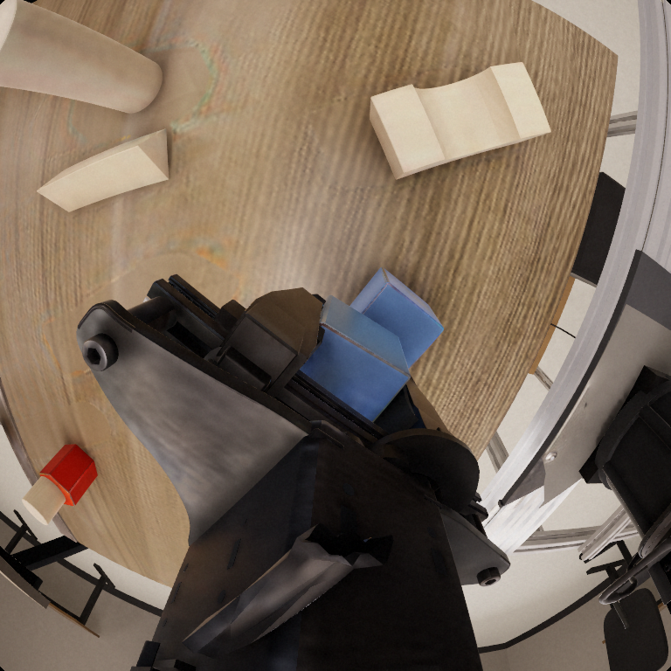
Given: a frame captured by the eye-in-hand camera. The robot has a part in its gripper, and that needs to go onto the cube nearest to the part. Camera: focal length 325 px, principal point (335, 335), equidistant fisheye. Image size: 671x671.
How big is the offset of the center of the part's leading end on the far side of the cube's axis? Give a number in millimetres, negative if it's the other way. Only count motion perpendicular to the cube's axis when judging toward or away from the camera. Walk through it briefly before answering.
Leading end at (342, 347), cube at (392, 337)
Gap along the axis ≈ 5.1 mm
Pushed straight on, it lands at (342, 342)
Its miss has a component of 1.2 px away from the camera
Scale that way ≈ 2.48 px/mm
Offset = 1.2 / 2.48 = 0.5 mm
Final answer: 0.5
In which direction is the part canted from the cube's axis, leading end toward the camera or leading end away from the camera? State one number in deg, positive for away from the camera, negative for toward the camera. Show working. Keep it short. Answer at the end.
Leading end at (342, 347)
20 mm back along its center line: (339, 374)
If it were straight, that would be at (339, 375)
The difference has a component of 1.9 px toward the camera
At about 2.88 px/mm, that's 1.9 / 2.88 = 0.7 mm
Its tail end leans asin(0.7 / 20) = 2° that way, so its leading end points away from the camera
Final answer: 2
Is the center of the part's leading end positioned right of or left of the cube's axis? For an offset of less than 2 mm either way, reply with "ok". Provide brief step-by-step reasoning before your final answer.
Leading end at (342, 347), cube at (392, 337)
Gap along the axis ≈ 5.1 mm
Pushed straight on, it lands at (342, 342)
Its miss has a component of 49.7 px left
Scale that way ≈ 2.7 px/mm
Offset = 49.7 / 2.7 = 18.4 mm
Final answer: Left
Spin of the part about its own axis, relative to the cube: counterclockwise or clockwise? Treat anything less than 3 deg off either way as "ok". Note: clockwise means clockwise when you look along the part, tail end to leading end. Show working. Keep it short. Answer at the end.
Across its leading end, its midline runs from (306, 326) to (376, 368)
Matched to the cube, that would run from (308, 323) to (374, 370)
So it's rolled about 5° counterclockwise
Final answer: Counterclockwise
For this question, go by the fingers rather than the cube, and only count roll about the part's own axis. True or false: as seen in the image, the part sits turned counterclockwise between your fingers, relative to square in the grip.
True
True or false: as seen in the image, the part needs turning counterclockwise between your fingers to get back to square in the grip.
False
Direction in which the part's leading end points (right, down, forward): [0.06, -0.36, 0.93]
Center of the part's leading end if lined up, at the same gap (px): (393, 342)
